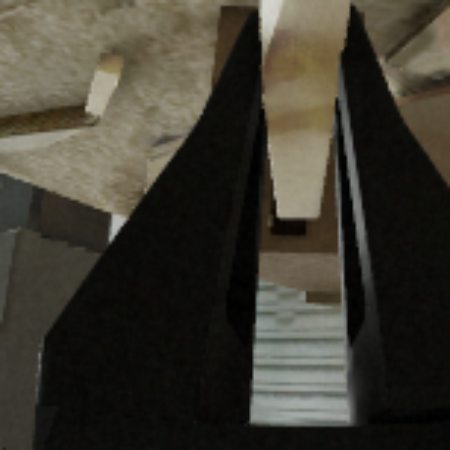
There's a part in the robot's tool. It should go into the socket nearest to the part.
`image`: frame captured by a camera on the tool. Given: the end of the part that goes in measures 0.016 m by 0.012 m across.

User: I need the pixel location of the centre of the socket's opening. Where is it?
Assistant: [289, 210]
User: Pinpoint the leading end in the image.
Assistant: [297, 192]
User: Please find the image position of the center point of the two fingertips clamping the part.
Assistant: [301, 23]
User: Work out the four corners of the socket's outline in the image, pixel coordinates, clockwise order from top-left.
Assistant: [271, 185], [309, 187], [308, 236], [268, 234]
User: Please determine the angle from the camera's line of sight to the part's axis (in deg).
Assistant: 22°
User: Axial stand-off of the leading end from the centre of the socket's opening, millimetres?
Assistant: Can't tell exactly at this size: roughly 26 to 48 mm. A closer look would settle it.
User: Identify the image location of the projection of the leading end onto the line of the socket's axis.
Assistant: [291, 175]
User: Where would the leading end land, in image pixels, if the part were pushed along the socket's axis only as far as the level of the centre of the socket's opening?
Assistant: [295, 225]
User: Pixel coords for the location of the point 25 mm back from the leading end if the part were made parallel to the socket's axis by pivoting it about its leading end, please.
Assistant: [300, 157]
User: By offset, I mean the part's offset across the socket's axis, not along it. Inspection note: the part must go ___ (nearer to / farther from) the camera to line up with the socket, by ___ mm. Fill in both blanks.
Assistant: Farther from, 5 mm
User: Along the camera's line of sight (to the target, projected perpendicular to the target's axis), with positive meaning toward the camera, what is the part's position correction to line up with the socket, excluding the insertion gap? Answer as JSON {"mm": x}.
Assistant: {"mm": -5}
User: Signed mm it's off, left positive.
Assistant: -2 mm
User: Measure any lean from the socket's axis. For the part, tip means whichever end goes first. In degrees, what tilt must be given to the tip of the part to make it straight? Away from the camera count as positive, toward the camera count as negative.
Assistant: +2°
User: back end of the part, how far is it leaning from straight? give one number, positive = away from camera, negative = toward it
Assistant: +2°
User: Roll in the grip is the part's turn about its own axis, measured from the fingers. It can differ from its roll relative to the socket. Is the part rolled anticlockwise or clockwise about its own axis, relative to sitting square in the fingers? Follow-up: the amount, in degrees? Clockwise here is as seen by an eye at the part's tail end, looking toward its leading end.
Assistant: Anticlockwise, 2°
